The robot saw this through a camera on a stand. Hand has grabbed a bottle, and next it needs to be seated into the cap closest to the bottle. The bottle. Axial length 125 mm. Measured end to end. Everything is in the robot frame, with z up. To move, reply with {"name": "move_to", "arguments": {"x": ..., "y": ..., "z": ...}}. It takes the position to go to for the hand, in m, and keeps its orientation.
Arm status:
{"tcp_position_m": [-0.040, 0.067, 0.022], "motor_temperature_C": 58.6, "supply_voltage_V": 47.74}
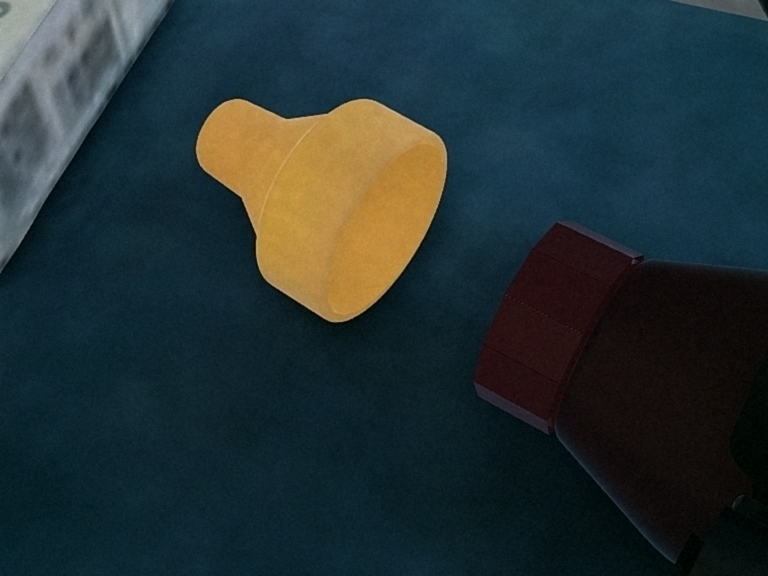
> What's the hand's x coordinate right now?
-0.040
